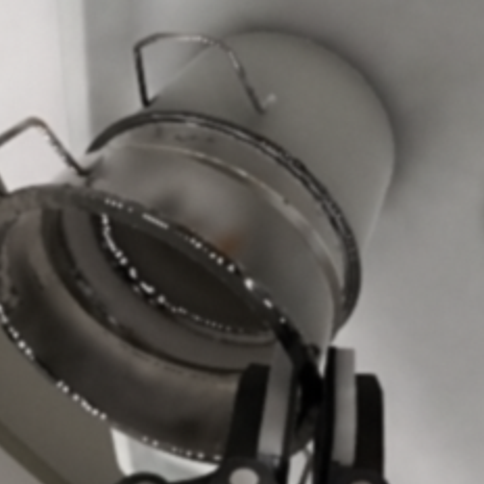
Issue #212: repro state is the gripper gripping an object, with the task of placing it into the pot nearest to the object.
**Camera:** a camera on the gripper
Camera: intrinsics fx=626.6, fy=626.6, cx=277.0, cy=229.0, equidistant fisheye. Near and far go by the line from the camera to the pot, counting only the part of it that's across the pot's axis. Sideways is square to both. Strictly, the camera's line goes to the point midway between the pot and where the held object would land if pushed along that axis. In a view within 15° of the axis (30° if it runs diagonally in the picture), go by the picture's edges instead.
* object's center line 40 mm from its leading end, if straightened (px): (147, 340)
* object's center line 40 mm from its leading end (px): (145, 339)
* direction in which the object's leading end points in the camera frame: [0.34, -0.61, 0.72]
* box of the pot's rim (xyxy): [84, 122, 349, 350]
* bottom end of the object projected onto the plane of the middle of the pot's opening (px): (215, 234)

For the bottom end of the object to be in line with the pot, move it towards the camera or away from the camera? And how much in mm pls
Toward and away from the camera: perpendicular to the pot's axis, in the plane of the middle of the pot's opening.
away, 8.4 mm

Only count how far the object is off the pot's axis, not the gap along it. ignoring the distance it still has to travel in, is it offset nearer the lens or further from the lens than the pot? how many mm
nearer the lens, 8.4 mm
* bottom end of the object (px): (210, 241)
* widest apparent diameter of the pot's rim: 291 px
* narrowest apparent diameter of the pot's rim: 194 px

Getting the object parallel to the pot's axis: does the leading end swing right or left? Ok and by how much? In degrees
left, 1 degree
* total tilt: 1 degree
